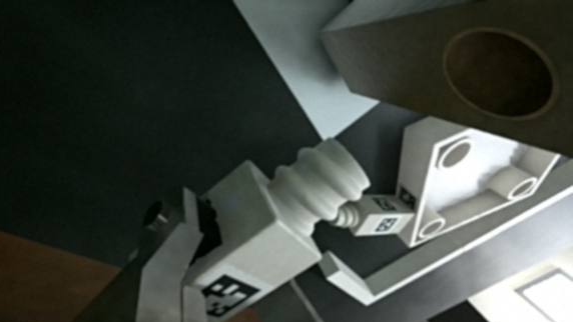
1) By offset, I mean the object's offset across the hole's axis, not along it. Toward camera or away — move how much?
2 mm toward the camera.
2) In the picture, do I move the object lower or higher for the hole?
Move it lower in the picture.
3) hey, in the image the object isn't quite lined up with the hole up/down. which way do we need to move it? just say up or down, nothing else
down
